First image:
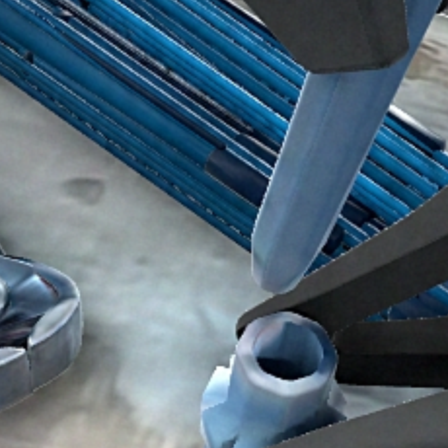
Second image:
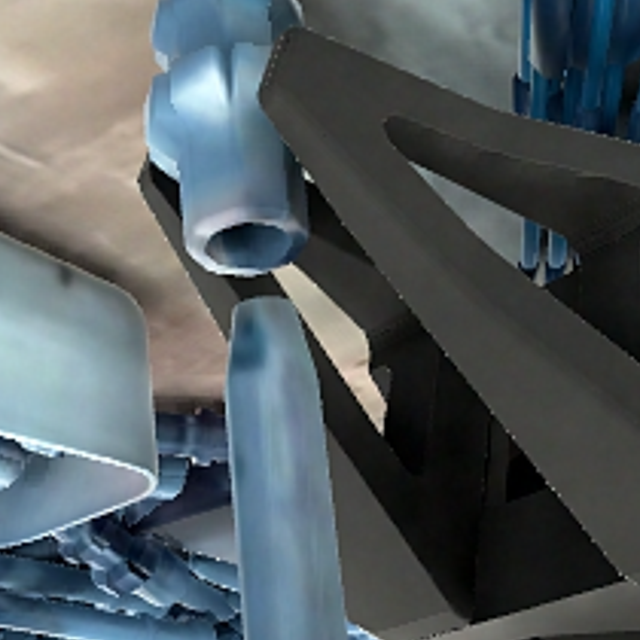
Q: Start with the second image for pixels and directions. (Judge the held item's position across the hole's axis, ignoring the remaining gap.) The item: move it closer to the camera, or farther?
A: Farther
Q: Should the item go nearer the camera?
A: No
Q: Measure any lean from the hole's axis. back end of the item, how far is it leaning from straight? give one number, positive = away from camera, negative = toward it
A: +8°
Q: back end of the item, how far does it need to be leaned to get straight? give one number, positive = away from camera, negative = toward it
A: -8°
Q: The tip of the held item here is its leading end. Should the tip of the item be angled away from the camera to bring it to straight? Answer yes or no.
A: yes
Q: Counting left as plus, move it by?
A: 1 mm
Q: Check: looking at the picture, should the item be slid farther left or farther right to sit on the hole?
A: Farther left
